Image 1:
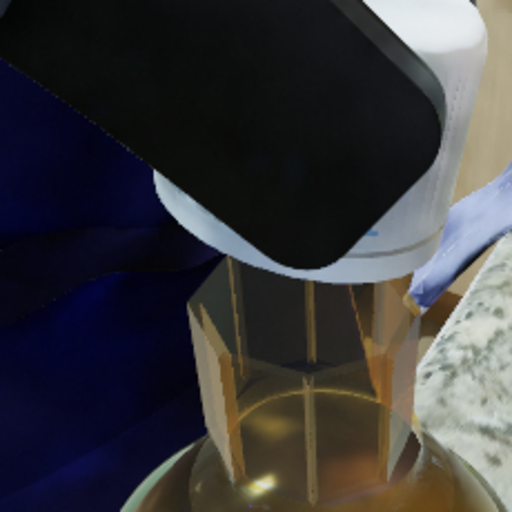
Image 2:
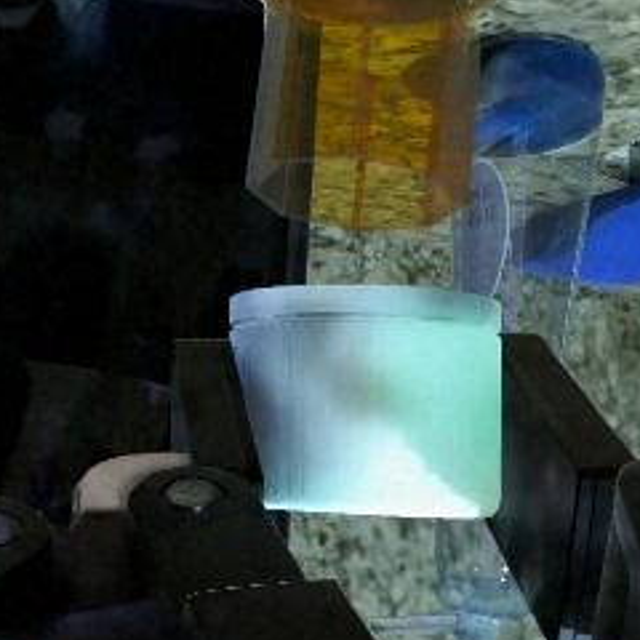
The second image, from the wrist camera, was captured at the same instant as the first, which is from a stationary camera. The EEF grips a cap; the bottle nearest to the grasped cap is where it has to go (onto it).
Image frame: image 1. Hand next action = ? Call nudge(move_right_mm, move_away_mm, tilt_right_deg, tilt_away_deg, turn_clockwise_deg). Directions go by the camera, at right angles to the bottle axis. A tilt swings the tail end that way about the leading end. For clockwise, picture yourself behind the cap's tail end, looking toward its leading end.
nudge(-0.2, -2.3, -9, -4, 0)
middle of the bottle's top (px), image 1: x=308, y=305
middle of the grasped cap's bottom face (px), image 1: x=306, y=200
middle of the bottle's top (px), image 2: x=354, y=195
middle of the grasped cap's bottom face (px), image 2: x=362, y=302
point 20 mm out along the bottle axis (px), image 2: x=337, y=353
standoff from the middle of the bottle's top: 13.4 mm
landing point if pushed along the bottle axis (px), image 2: x=373, y=197
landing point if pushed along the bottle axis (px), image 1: x=309, y=293
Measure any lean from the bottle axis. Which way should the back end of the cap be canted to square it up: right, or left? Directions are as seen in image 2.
It should be canted left.
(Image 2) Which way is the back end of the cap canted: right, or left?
It's canted right.
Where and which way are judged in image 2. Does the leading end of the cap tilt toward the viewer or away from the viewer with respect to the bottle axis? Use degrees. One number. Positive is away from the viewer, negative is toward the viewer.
-8
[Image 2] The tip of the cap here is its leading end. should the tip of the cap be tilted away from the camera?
yes
